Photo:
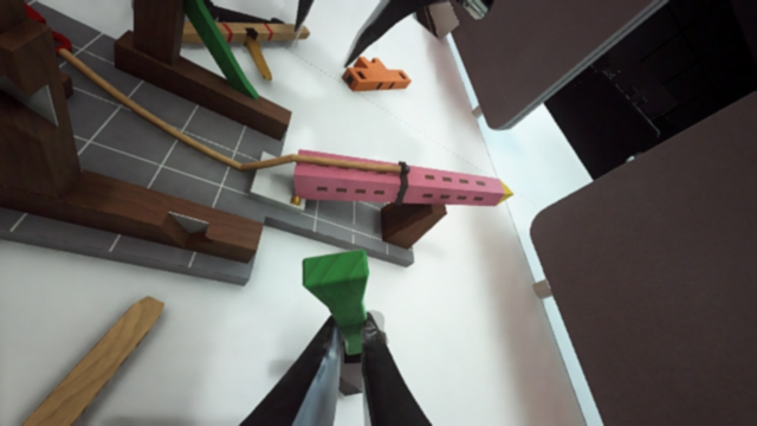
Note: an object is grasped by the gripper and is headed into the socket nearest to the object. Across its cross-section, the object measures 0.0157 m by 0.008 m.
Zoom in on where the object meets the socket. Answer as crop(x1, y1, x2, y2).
crop(300, 290, 420, 410)
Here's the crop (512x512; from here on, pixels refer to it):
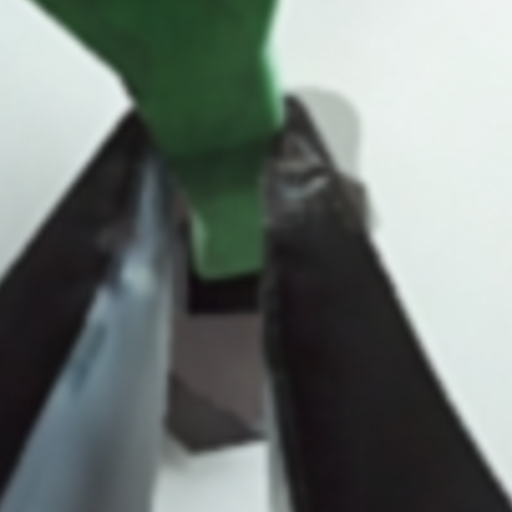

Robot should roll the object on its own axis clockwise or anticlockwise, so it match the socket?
clockwise

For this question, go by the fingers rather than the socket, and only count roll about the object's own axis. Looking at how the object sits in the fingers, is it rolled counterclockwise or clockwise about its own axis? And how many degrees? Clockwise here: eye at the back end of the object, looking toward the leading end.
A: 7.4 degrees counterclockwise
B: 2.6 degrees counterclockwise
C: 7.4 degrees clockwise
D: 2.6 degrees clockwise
A

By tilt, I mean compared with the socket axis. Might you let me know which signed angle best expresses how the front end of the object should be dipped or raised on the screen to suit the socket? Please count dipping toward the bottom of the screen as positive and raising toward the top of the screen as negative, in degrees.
-1.5°

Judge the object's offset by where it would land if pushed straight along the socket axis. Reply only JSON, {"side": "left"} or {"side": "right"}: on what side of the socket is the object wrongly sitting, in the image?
{"side": "right"}

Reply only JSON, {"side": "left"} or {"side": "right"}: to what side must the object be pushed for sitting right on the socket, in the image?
{"side": "left"}

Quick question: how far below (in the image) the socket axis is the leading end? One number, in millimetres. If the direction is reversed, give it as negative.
-2.5

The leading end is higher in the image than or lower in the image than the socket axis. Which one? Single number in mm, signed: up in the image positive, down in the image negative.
2.5
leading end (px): (265, 231)
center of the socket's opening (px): (249, 263)
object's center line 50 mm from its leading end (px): (216, 94)
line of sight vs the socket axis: 9.9 degrees
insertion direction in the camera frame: [0.03, 0.56, 0.83]
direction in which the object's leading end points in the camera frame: [0.03, 0.58, 0.81]

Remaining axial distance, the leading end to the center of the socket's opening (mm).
Hard to tell when looking along the axis: roughly 0 to 8 mm. A look from the side would settle it.
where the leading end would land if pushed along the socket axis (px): (268, 239)
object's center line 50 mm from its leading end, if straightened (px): (217, 111)
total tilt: 1.5 degrees
